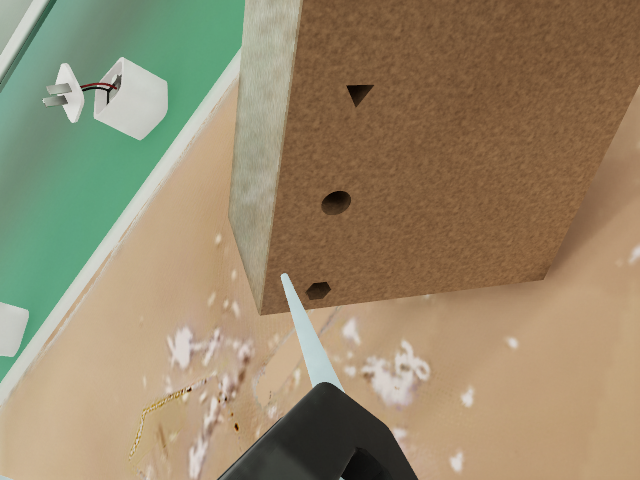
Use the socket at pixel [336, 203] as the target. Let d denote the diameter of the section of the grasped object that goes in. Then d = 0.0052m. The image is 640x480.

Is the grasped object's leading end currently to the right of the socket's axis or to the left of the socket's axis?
left
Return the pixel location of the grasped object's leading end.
(284, 275)
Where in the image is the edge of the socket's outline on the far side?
(340, 213)
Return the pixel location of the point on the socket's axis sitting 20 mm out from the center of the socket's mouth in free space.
(367, 268)
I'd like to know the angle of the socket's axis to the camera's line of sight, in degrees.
44 degrees
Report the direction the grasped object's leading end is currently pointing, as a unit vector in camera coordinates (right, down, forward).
[-0.30, -0.65, 0.70]
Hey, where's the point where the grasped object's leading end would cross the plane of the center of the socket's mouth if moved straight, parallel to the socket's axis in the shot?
(266, 228)
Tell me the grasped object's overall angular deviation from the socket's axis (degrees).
1 degree
